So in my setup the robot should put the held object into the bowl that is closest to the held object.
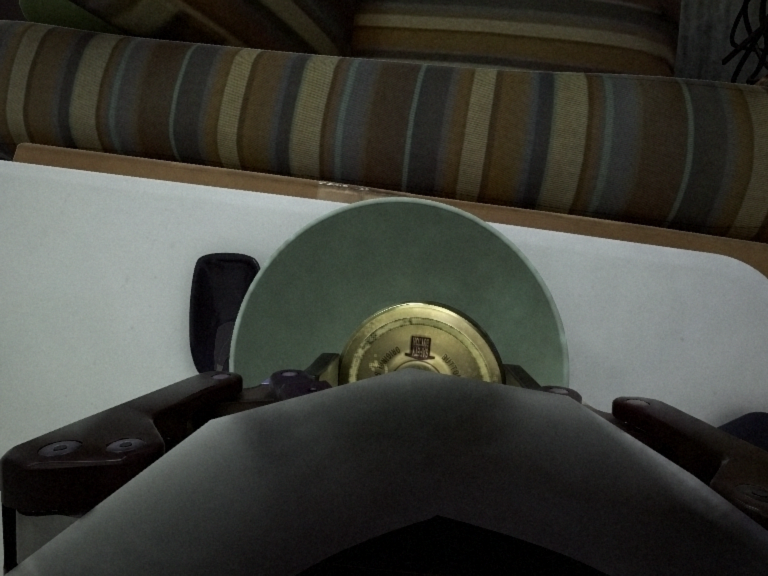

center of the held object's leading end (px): (420, 381)
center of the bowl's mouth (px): (390, 360)
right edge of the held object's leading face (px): (505, 384)
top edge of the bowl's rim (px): (390, 201)
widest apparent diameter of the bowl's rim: 337 px
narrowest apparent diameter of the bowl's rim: 329 px
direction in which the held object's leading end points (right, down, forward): [0.20, -0.05, 0.98]
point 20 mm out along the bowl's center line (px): (385, 362)
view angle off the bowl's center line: 6 degrees

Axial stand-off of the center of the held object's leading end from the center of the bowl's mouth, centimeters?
Hard to tell when looking along the axis: roughly 0.40 to 2.30 cm. A side view would settle it.
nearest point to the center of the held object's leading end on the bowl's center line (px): (388, 361)
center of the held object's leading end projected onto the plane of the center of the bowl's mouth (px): (420, 379)

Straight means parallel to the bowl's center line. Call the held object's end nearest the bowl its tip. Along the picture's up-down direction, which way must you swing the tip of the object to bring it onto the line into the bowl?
Downward

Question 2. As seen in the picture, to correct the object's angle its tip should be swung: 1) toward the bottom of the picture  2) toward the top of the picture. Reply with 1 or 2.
1

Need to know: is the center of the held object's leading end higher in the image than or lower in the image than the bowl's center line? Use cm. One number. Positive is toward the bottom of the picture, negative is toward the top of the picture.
0.79

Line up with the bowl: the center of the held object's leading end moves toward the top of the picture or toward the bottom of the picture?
up
